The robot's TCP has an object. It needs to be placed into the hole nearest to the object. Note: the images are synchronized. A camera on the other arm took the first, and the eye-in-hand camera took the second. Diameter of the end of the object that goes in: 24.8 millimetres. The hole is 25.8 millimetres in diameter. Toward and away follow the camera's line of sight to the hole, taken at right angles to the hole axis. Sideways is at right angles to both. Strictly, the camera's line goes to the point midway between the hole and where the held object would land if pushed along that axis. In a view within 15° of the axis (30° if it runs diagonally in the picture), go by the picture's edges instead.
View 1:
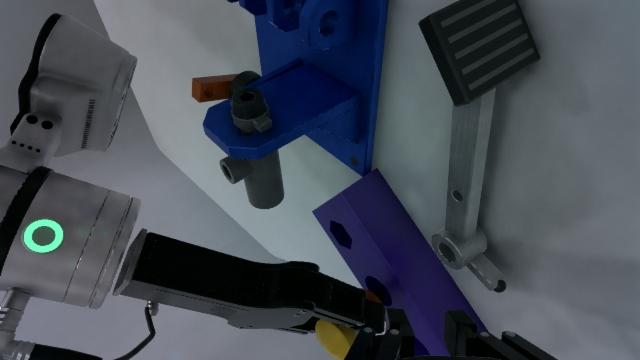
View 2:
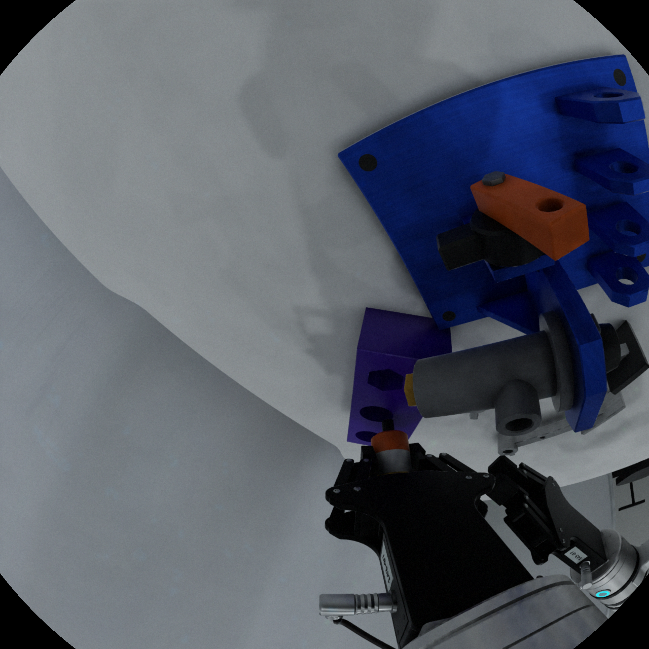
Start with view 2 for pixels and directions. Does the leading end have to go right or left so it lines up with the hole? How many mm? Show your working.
Leading end at (387, 420), hole at (376, 414)
Gap along the axis ≈ 3.8 mm
Pushed straight in, it lands at (388, 416)
Its miss has a component of 12.0 px right
Scale that way ≈ 1.31 px/mm
Offset = 12.0 / 1.31 = 9.2 mm
Answer: Left, 9.2 mm
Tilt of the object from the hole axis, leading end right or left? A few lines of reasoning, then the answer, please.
Leading end at (387, 420)
30 mm back along its center line: (391, 458)
If it were straight, that would be at (381, 458)
The difference has a component of 9.6 px right
At about 1.41 px/mm, that's 9.6 / 1.41 = 6.8 mm
Its rear end leans asin(6.8 / 30) = 13° that way, so its leading end points left
Answer: Left
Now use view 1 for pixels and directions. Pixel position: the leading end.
(380, 293)
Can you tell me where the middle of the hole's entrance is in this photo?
(378, 291)
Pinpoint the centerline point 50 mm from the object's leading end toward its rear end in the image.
(334, 339)
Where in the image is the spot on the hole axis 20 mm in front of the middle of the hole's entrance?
(358, 308)
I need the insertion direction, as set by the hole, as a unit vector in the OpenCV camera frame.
[0.75, -0.48, 0.46]
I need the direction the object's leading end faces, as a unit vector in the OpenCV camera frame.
[0.67, -0.38, 0.64]
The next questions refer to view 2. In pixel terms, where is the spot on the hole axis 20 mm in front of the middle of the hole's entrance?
(372, 438)
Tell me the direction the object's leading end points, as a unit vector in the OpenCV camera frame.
[0.02, -0.70, 0.71]
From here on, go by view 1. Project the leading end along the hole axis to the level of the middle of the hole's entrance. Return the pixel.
(384, 290)
